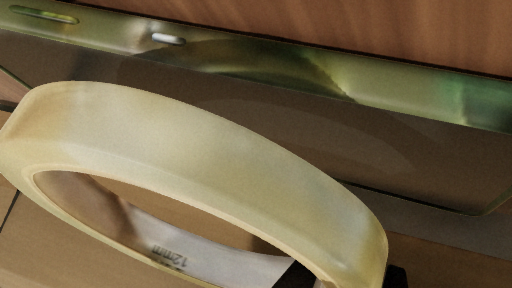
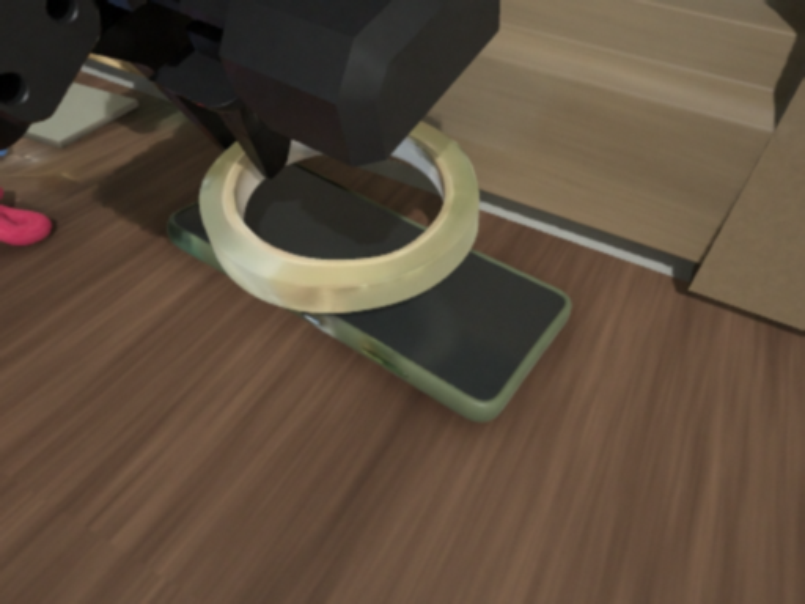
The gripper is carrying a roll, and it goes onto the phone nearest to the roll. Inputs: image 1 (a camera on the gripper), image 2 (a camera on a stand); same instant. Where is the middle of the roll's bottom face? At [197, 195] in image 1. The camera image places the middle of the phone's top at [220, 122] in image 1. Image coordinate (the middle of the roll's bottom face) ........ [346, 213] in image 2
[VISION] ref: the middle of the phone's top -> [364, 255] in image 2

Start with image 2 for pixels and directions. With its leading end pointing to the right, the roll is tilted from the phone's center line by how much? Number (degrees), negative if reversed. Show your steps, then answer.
Leading end at [346, 213]
10 mm back along its center line: [343, 193]
If it were straight, that would be at [347, 190]
The difference has a component of 3.2 px to the left
At about 2.69 px/mm, that's 3.2 / 2.69 = 1.2 mm
Its back end leans asin(1.2 / 10) = 7° that way, so its leading end points to the right
So: 7
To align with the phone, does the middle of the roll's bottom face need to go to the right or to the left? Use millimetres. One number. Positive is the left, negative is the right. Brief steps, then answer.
Leading end at [346, 213], phone at [364, 255]
Gap along the axis ≈ 23.6 mm
Pushed straight on, it lands at [345, 260]
Its miss has a component of 18.6 px to the left
Scale that way ≈ 2.41 px/mm
Offset = 18.6 / 2.41 = 7.7 mm
So: -7.7
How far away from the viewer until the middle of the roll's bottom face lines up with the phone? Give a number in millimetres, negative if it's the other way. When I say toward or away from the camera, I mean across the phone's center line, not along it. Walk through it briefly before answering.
Image 2: leading end at [346, 213], phone at [364, 255]
Image 1: leading end at [197, 195], phone at [220, 122]
Let g be the gap along the axis, d the offset away from image 2's camera, and s the offset to the right in image 2
s ≈ -7.7 mm
In image 2 it looks 16.0 mm out along the axis: 0.79 g + 0.62 d + 0.01 s = 16.0
In image 1 it looks 0.7 mm across the axis (right is positive): 0.85 d - 0.53 s = 0.7
Solving: g = 23.5 mm, d = -4.0 mm
So: 4.0
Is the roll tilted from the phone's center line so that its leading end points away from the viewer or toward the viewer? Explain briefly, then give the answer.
Leading end at [346, 213]
10 mm back along its center line: [343, 193]
If it were straight, that would be at [347, 190]
The difference has a component of 2.3 px toward the viewer
At about 1.45 px/mm, that's 2.3 / 1.45 = 1.6 mm
Its back end leans asin(1.6 / 10) = 9° that way, so its leading end points away from the viewer
So: Away
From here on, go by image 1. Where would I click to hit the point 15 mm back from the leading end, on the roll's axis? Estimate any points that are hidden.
[175, 247]
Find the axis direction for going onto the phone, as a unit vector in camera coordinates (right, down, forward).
[0.30, -0.92, 0.26]
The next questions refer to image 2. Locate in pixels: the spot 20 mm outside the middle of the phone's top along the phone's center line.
[366, 216]
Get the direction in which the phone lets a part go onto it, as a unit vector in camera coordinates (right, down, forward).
[-0.08, 0.74, 0.67]
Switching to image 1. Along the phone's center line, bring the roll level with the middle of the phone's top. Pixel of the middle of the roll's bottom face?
[225, 115]
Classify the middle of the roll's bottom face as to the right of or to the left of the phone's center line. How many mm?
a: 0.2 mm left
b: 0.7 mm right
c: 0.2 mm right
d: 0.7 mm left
b
